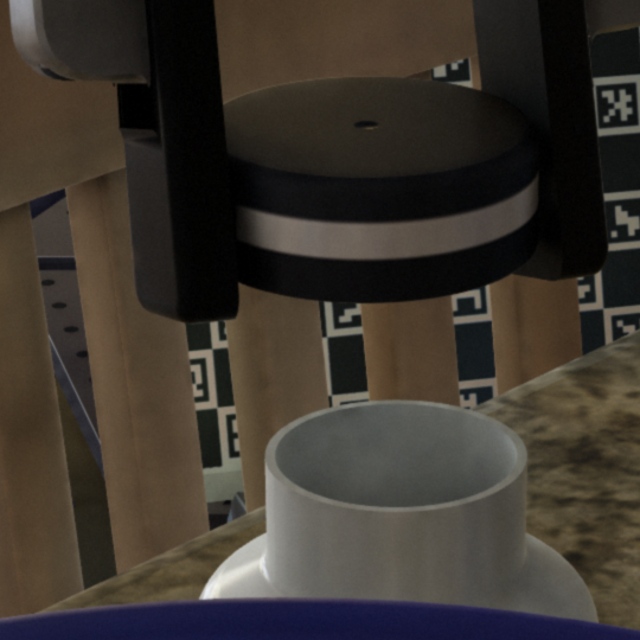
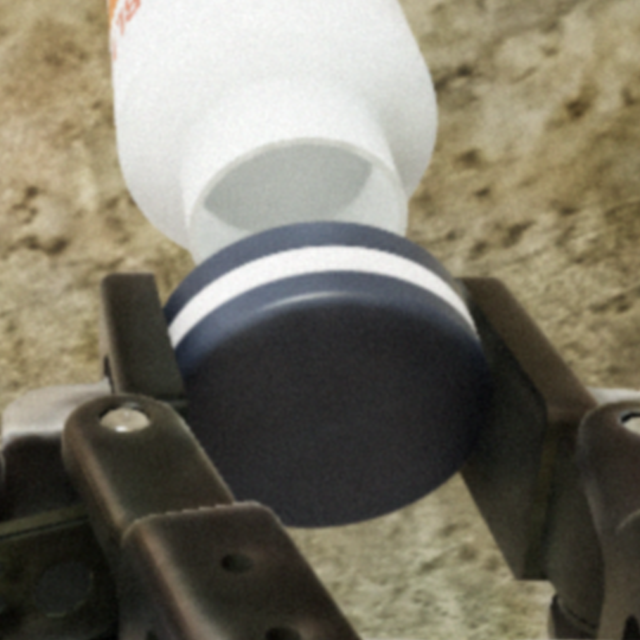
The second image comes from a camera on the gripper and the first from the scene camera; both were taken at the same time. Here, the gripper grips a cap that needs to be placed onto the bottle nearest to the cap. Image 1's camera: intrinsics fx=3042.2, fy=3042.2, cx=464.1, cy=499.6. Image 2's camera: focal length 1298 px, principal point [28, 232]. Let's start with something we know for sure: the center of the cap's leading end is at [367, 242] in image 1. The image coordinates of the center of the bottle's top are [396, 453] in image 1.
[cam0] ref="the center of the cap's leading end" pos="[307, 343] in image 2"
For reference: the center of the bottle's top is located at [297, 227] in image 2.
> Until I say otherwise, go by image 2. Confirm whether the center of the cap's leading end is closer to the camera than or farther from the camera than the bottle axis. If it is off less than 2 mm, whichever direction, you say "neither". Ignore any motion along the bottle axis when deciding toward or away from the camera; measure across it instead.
Closer
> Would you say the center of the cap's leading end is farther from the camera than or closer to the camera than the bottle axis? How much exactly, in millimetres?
Closer, 2.7 mm
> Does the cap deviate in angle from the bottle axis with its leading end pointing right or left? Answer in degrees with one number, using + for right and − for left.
-0.4
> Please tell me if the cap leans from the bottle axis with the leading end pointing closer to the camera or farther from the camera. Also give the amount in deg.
Farther, 0.8°
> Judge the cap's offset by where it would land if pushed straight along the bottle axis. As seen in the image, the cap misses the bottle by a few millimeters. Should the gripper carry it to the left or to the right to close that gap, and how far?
To the right, 2.1 mm
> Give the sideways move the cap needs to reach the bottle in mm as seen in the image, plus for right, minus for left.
+2.1 mm
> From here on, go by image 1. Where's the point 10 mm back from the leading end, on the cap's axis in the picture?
[367, 161]
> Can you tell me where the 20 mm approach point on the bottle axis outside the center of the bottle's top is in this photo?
[396, 299]
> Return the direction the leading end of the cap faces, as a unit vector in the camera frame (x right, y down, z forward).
[-0.01, 0.90, 0.43]
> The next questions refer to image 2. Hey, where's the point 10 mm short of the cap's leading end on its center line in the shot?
[320, 398]
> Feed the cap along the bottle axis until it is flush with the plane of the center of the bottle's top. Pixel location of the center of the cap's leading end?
[279, 216]
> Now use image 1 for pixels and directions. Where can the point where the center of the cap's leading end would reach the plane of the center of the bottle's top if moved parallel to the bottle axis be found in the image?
[368, 450]
